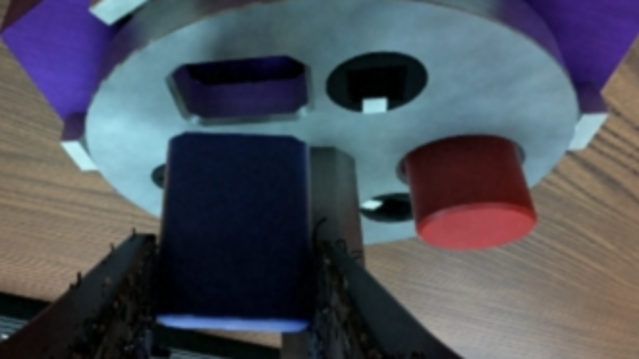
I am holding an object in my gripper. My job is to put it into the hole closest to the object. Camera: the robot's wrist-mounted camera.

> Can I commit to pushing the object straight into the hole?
No. Tilt the object's tail end 9° closer to the camera, pivoting on its leading end. Twist it 11° counterclockwise, as seen from its tail end. Then guide it straight in.

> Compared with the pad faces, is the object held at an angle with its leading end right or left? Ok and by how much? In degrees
0°
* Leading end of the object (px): (237, 150)
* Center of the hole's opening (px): (241, 94)
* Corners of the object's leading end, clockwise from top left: (166, 128), (311, 133), (298, 169), (175, 165)
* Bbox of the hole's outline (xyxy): [168, 57, 312, 124]
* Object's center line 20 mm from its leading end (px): (234, 254)
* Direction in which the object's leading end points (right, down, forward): [0.04, -0.90, 0.43]
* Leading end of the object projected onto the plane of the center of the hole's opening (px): (240, 93)
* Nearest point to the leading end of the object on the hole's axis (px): (239, 151)
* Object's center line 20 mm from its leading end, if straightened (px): (233, 249)
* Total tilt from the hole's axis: 9°
